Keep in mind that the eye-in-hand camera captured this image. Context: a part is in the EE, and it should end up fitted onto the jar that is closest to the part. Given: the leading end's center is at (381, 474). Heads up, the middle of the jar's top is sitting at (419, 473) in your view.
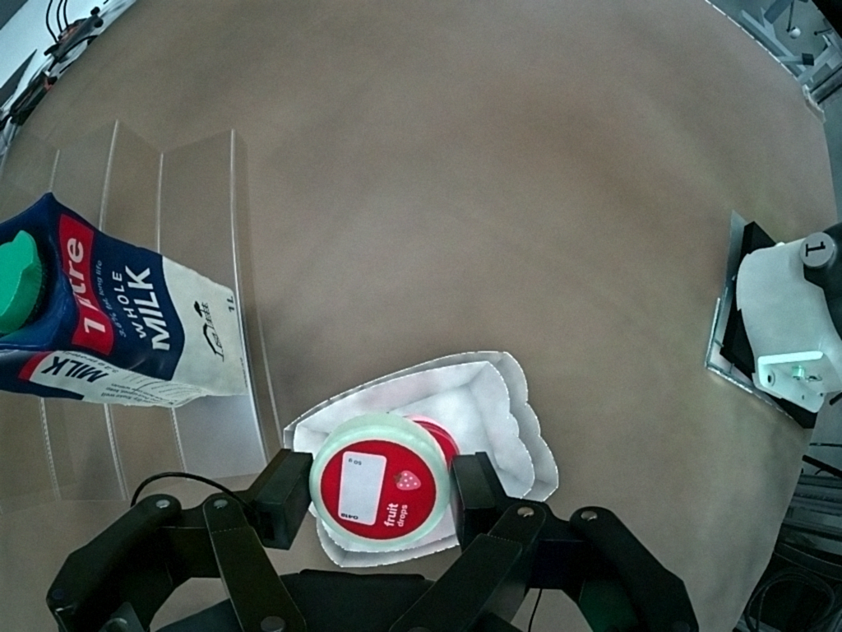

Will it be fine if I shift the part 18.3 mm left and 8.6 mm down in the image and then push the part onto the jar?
No. That move goes the wrong way. Tilt the part's rear end 13 degrees up in the image, pivoting on its leading end. Shift the part 18.3 mm right and 8.6 mm down in the image. Then slide it straight on.
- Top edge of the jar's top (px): (419, 429)
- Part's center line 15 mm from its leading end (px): (378, 490)
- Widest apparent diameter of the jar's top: 90 px
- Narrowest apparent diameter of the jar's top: 85 px
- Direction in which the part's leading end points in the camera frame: [-0.03, -0.04, 1.00]
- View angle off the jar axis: 13 degrees

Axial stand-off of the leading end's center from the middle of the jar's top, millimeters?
Can't tell exactly from nearly end-on: roughly 28 to 50 mm. A look from the side would help.
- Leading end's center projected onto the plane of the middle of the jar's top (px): (384, 457)
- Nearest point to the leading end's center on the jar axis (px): (424, 493)
